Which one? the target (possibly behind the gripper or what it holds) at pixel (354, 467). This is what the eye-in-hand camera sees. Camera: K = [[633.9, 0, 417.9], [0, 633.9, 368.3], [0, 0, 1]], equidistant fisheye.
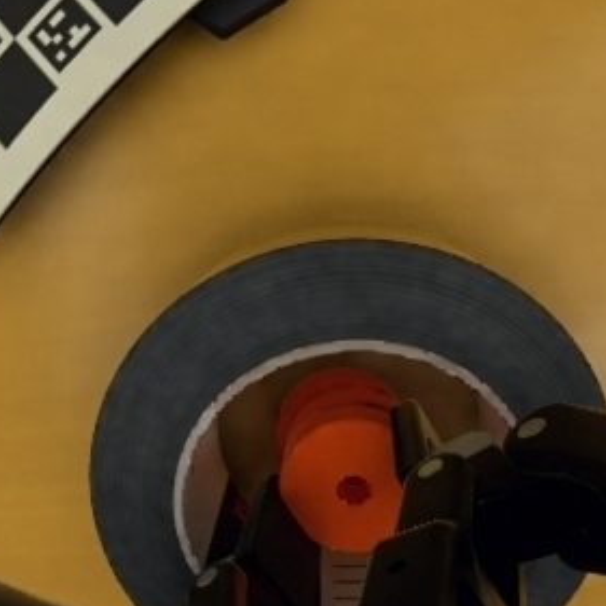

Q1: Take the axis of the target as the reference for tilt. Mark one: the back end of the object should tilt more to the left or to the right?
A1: right
